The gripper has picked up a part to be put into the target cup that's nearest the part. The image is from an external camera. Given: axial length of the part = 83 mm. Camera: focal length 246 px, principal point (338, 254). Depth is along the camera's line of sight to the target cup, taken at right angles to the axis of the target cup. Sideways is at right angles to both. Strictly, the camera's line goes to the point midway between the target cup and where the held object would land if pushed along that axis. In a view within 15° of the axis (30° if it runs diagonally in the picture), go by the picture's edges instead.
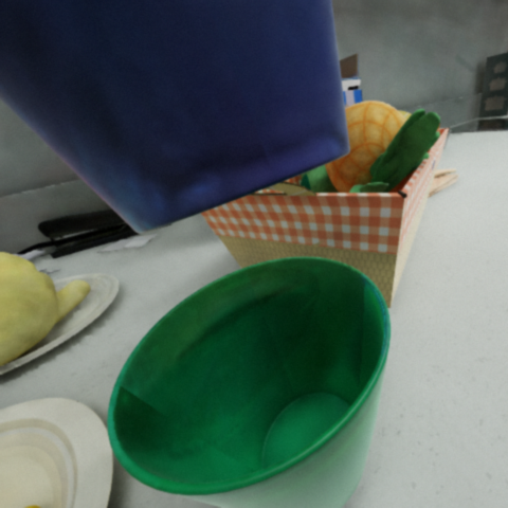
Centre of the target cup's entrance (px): (261, 323)
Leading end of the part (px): (253, 189)
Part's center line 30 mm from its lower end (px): (187, 48)
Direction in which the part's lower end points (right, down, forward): [0.33, 0.87, 0.36]
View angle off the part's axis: 89°
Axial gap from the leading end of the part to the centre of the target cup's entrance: 39.3 mm
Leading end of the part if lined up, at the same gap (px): (209, 202)
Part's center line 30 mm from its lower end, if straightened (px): (203, 33)
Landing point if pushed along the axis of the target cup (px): (291, 306)
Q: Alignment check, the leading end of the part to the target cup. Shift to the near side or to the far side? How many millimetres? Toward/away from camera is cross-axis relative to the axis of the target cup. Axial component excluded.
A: Near side, 1.9 mm
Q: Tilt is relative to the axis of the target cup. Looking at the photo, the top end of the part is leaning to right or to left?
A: left
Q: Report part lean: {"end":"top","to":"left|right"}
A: {"end":"top","to":"left"}
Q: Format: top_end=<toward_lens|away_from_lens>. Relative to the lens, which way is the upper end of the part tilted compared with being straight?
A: top_end=away_from_lens
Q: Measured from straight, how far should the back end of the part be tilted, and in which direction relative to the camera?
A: 12°, toward the camera
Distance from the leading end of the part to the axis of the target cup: 10.5 mm
